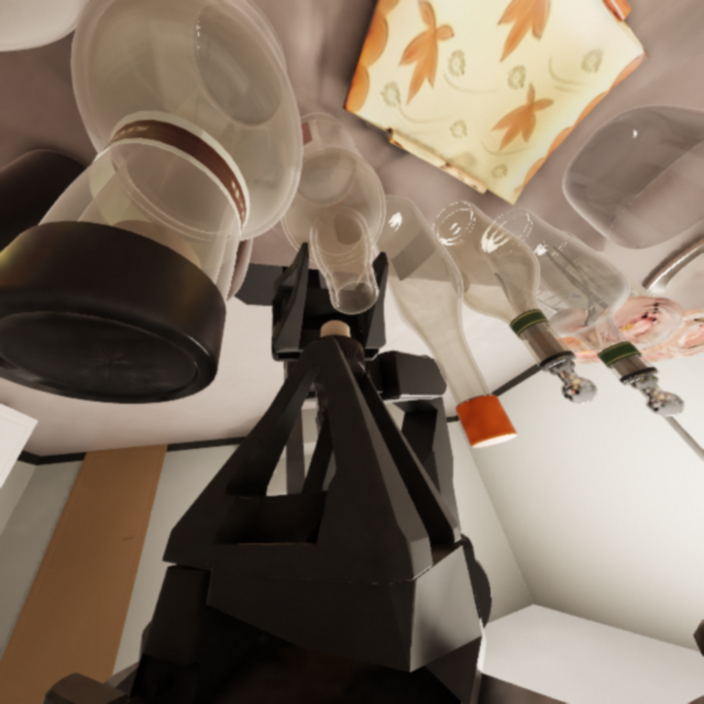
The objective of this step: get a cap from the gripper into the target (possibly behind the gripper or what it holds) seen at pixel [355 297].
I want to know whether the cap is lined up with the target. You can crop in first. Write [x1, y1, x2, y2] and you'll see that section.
[240, 210, 390, 360]
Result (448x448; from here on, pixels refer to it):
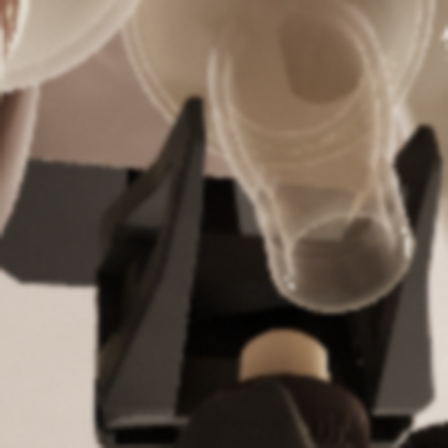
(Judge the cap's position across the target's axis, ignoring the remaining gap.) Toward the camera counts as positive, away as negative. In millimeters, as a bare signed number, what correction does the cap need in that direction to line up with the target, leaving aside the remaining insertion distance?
-5.6
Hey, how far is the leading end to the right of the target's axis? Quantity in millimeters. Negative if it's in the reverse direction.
-15.0
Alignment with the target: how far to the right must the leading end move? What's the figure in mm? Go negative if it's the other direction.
+15.0
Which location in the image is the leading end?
[284, 356]
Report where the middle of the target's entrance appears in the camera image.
[343, 261]
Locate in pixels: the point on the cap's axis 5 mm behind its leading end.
[284, 378]
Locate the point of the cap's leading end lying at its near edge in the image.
[275, 327]
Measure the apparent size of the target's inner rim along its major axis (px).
111
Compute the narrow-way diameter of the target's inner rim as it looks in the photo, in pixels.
82
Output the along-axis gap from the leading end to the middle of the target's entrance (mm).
25.8
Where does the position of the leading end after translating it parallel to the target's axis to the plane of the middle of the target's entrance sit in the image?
[267, 257]
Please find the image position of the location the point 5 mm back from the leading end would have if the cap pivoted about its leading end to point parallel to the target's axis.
[287, 378]
